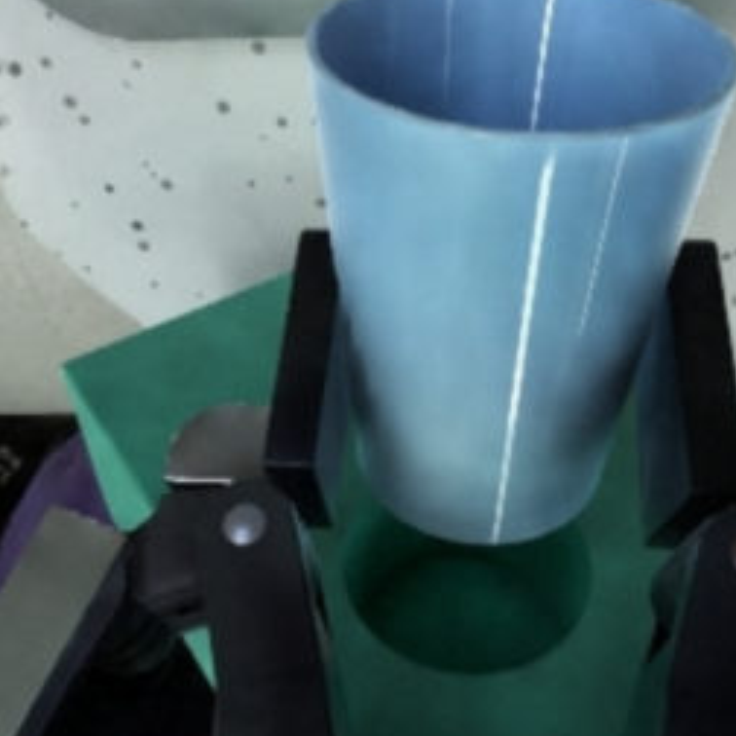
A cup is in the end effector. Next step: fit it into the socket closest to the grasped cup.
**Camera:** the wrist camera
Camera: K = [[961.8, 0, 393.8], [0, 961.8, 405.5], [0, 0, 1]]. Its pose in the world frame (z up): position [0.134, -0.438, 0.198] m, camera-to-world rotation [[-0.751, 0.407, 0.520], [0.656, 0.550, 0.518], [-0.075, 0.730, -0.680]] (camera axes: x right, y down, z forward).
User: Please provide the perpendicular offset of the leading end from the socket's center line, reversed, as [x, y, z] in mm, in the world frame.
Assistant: [0.1, 0.0, 3.1]
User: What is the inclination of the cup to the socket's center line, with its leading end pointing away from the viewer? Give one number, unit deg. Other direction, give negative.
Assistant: -5
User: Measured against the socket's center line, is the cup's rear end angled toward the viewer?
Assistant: No
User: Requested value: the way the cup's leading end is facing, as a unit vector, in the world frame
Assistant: [0.66, 0.74, 0.09]
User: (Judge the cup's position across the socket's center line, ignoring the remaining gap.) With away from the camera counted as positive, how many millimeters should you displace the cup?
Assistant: -3 mm
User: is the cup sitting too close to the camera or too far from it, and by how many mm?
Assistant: too far from the camera, 3 mm
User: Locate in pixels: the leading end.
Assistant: (478, 455)
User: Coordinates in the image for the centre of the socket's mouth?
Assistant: (466, 559)
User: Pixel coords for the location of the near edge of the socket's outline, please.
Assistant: (452, 673)
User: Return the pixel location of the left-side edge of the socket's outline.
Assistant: (343, 542)
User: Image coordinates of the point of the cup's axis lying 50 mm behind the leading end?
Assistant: (507, 167)
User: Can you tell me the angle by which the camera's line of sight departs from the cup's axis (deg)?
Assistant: 46°
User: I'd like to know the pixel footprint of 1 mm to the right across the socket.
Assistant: 5.7
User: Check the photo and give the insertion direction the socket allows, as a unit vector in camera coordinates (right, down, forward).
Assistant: [-0.01, 0.68, 0.73]
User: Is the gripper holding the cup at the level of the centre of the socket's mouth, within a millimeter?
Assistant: No
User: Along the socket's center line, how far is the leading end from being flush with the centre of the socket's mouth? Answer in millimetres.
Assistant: 25 mm
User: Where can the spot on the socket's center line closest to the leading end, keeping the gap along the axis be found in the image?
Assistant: (477, 470)
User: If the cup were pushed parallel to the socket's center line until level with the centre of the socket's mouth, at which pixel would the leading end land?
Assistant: (467, 544)
